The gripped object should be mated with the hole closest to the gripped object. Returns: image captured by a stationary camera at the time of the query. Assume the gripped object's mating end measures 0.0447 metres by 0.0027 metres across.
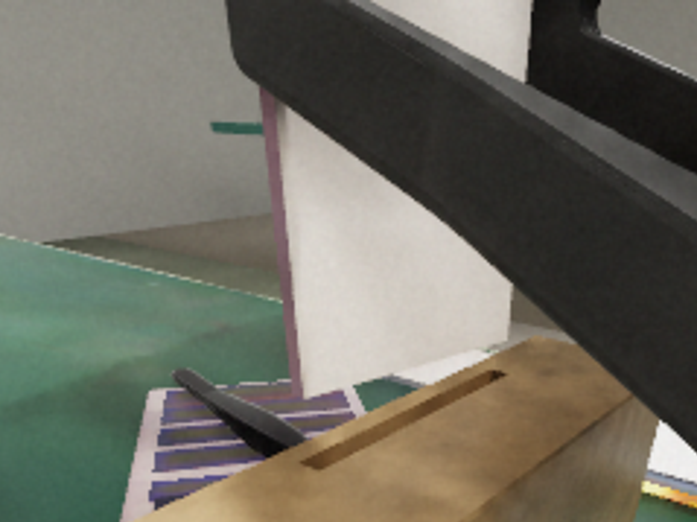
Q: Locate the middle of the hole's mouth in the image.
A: (419,411)
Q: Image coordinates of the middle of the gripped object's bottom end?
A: (414,364)
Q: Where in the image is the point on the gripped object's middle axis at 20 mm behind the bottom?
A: (415,216)
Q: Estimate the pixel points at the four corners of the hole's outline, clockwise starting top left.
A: (298,462), (490,369), (508,373), (319,471)
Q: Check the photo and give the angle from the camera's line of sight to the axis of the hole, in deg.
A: 67°
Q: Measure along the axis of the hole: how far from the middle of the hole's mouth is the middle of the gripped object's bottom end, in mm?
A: 4.8 mm
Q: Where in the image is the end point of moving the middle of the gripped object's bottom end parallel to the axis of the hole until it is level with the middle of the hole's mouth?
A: (414,394)
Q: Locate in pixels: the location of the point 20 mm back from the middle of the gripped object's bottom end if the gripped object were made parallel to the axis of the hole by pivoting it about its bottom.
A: (415,217)
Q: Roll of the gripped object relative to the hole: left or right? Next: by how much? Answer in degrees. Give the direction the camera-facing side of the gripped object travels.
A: Left, 6°
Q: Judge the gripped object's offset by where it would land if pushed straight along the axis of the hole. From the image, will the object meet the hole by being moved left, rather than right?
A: No
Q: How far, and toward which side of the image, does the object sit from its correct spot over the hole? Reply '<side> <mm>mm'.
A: left 0.8mm
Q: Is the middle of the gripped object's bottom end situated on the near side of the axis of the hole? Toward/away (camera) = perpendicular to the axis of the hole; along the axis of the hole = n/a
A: No
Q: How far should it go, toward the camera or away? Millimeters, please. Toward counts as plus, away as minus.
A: +6.6 mm
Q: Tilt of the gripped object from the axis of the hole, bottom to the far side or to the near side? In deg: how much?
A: Near side, 3°
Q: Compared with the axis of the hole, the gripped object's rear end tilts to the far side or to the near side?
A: Far side
